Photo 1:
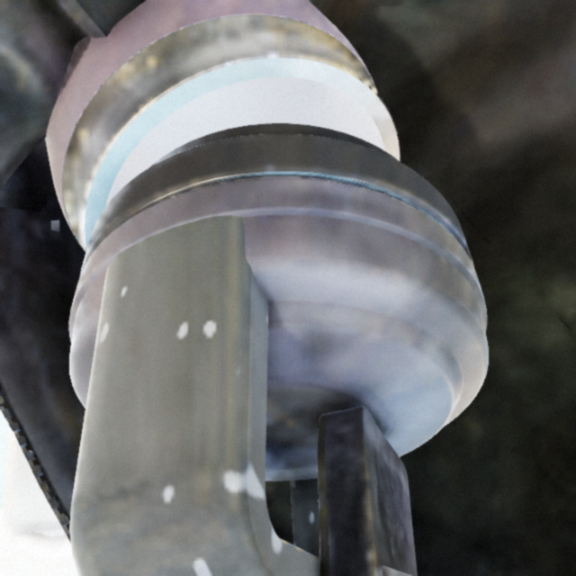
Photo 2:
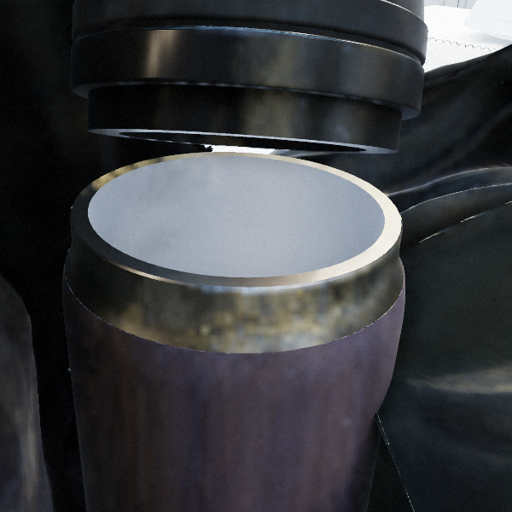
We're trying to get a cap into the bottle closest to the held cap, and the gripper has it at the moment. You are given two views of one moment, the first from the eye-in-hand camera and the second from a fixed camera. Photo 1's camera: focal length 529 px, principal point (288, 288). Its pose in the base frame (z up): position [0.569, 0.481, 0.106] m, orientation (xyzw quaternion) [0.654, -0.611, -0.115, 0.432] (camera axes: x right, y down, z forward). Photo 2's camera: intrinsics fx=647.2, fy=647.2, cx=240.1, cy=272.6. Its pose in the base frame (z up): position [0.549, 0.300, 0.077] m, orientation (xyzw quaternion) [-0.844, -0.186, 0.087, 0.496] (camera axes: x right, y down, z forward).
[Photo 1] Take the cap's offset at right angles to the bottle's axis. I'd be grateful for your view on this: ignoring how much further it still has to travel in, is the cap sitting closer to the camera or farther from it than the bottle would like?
closer
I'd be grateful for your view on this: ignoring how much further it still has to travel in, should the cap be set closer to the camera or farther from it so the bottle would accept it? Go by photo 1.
farther
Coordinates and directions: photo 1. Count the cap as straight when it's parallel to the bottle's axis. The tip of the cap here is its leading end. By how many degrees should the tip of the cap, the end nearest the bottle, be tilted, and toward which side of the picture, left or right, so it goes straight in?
20° to the left
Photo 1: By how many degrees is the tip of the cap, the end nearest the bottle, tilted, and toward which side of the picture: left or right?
20° to the right
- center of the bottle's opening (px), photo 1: (255, 218)
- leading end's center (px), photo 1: (277, 260)
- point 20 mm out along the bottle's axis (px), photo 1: (286, 275)
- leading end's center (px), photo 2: (242, 142)
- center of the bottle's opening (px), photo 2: (237, 205)
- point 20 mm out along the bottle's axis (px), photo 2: (240, 123)
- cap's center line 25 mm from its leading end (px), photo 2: (250, 28)
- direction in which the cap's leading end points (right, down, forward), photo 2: [-0.07, 0.99, 0.16]
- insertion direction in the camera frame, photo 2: [-0.04, 0.87, 0.49]
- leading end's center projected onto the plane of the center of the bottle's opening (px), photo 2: (240, 205)
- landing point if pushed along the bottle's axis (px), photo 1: (254, 216)
